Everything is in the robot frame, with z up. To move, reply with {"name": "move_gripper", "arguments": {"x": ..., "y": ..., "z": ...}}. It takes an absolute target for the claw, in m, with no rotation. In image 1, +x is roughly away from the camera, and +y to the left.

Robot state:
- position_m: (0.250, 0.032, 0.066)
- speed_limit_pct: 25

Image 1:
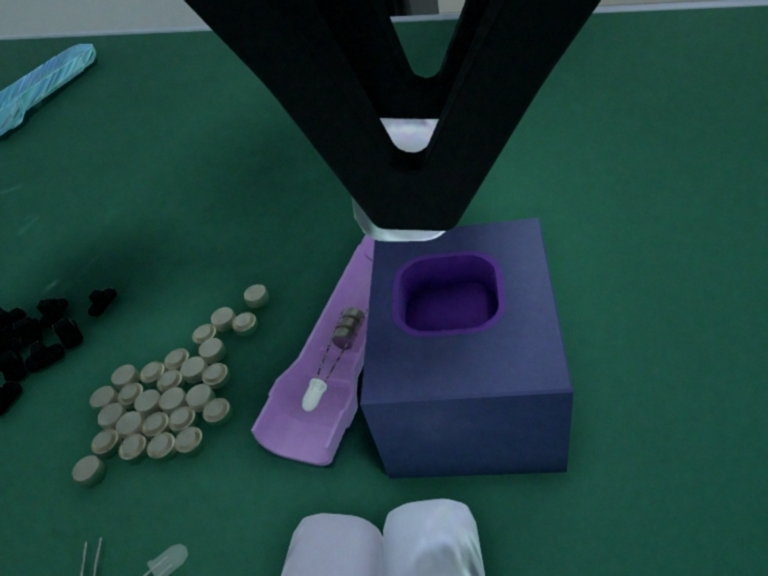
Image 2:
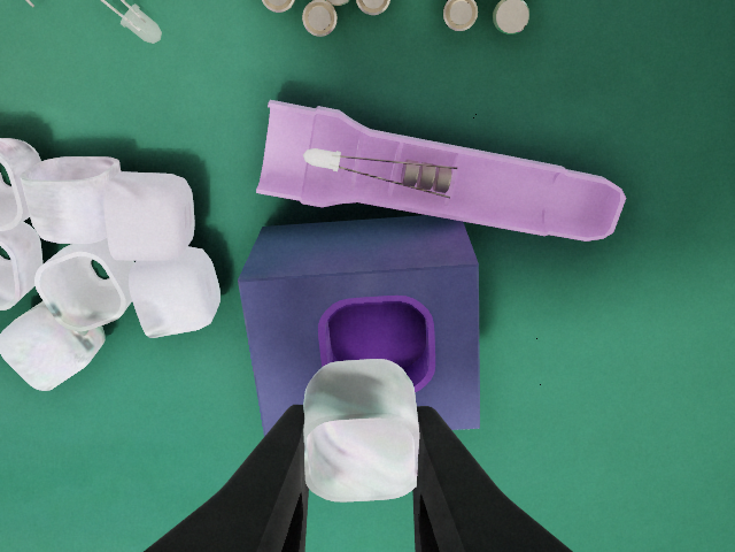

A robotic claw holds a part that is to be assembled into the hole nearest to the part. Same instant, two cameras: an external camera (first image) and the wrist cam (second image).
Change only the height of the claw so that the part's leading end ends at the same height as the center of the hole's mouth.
{"name": "move_gripper", "arguments": {"x": 0.250, "y": 0.032, "z": 0.040}}
